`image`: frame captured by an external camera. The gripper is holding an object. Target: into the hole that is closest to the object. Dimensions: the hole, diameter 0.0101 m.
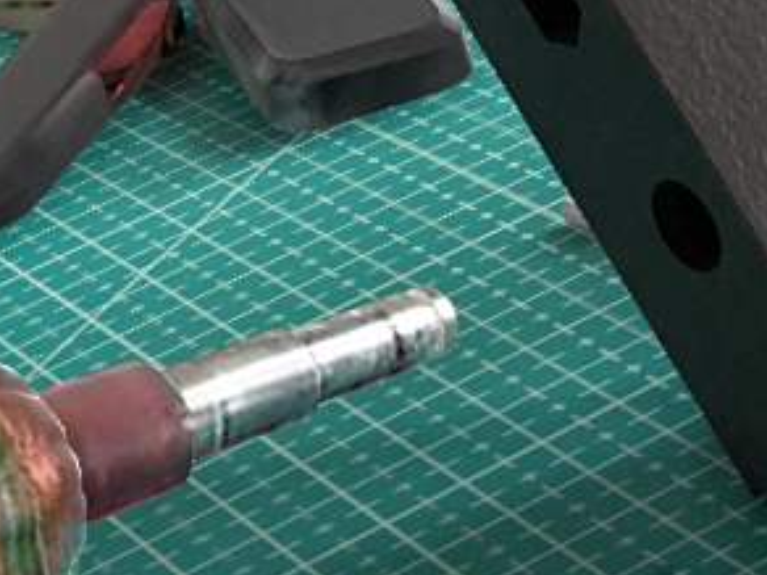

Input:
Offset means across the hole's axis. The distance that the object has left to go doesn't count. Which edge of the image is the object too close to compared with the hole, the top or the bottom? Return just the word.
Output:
top

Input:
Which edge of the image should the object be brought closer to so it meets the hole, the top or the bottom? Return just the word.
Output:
bottom

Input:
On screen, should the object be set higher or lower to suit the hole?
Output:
lower

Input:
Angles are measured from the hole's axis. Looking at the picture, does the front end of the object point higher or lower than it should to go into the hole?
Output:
lower

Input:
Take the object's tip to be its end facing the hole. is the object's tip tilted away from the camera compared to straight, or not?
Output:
yes

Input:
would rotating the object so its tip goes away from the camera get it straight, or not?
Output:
no

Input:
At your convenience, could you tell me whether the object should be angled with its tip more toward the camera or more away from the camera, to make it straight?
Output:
Toward

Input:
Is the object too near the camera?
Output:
Yes

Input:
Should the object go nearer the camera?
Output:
No
